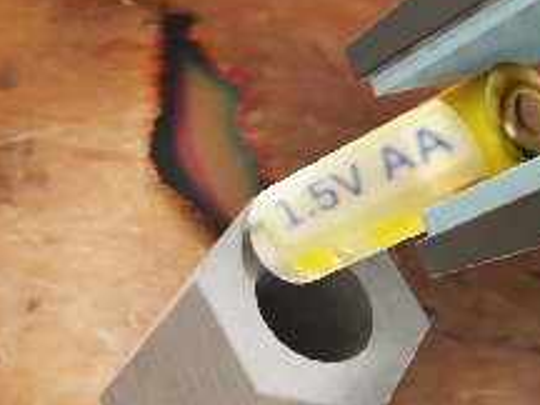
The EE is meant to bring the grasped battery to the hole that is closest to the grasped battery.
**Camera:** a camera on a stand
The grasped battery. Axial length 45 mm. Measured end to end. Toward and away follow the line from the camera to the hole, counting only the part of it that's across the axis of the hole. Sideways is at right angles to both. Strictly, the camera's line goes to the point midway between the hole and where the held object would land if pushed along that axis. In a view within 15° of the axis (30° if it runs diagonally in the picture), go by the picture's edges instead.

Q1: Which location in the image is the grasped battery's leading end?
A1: x=287, y=235
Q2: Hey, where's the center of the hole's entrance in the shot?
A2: x=316, y=301
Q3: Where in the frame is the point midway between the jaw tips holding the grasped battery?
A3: x=485, y=135
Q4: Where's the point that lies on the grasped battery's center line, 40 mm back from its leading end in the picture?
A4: x=501, y=129
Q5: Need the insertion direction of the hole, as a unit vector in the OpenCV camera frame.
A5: [-0.29, 0.44, 0.85]
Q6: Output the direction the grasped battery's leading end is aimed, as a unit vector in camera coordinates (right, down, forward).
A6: [-0.49, 0.28, 0.82]
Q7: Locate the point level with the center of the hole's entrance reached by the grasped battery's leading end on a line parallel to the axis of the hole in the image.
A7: x=274, y=250
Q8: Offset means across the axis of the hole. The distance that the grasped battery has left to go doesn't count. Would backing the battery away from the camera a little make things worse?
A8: Yes
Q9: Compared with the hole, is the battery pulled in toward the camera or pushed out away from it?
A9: Pushed out
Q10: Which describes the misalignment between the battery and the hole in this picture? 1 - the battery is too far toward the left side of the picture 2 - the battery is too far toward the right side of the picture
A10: 1
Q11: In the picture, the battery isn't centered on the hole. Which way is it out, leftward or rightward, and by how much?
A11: Leftward, 9 mm
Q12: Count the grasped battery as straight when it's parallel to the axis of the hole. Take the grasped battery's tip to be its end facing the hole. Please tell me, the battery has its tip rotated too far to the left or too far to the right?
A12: Too far to the left.
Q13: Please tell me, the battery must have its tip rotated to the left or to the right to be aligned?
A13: To the right.
